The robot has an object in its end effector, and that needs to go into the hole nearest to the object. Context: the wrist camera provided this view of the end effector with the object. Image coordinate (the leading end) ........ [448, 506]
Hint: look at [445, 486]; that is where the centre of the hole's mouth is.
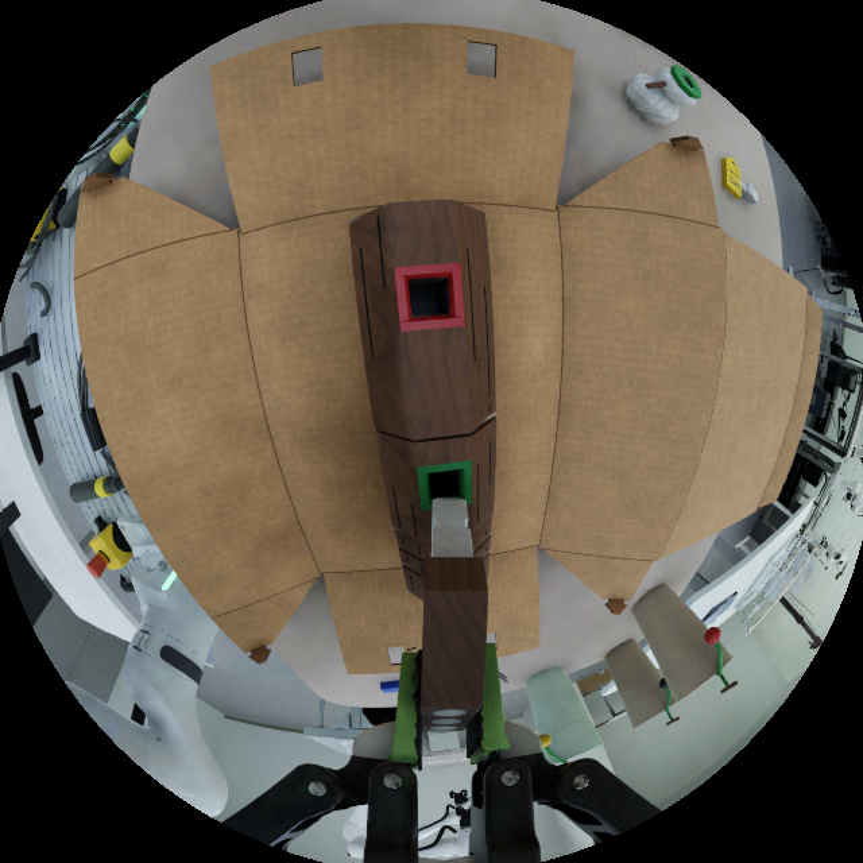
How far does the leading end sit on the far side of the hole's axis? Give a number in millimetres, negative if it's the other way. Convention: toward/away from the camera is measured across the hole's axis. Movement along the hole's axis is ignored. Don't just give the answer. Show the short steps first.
Leading end at [448, 506], hole at [445, 486]
Gap along the axis ≈ 7.5 mm
Pushed straight in, it lands at [444, 495]
Its miss has a component of 8.2 px away from the camera
Scale that way ≈ 2.04 px/mm
Offset = 8.2 / 2.04 = 4.0 mm
Answer: +4.0

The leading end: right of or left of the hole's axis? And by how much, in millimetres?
1.2 mm left

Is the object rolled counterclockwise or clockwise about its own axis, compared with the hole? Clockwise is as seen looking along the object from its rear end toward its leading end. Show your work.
Across its leading end, its midline runs from [434, 506] to [461, 507]
Matched to the hole, that would run from [434, 507] to [461, 505]
So it's rolled about 6° clockwise
Answer: Clockwise

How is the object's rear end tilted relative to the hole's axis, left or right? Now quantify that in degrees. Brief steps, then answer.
Leading end at [448, 506]
50 mm back along its center line: [454, 622]
If it were straight, that would be at [479, 618]
The difference has a component of 25.0 px left
At about 3.89 px/mm, that's 25.0 / 3.89 = 6.4 mm
Its rear end leans asin(6.4 / 50) = 7° that way, so its leading end points right
Answer: 7° left

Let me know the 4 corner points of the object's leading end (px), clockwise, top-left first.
[435, 495], [462, 496], [460, 517], [434, 516]

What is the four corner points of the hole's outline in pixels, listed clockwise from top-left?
[426, 473], [463, 469], [463, 498], [429, 503]

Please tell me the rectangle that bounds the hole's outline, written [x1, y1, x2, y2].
[426, 469, 463, 503]

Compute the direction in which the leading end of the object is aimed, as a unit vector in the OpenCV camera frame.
[0.01, -0.41, 0.91]
